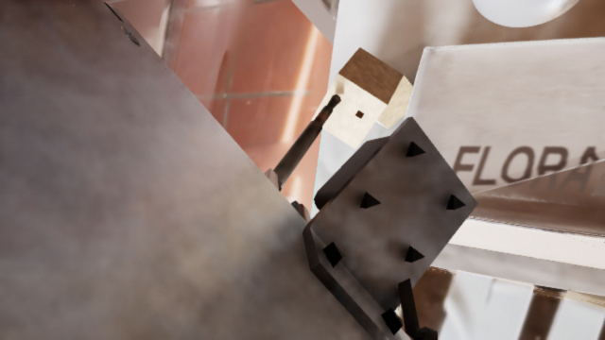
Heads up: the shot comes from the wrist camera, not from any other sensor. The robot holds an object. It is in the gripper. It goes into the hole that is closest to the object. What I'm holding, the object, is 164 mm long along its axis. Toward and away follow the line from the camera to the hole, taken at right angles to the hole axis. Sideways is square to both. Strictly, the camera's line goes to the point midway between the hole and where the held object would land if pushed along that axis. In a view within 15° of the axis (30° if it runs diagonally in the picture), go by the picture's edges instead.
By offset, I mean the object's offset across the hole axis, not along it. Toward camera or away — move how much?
3.9 mm away from the camera.
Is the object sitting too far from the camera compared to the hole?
No
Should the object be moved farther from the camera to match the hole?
Yes
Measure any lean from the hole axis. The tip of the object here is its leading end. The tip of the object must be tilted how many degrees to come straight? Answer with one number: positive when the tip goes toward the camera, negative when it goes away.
+5°
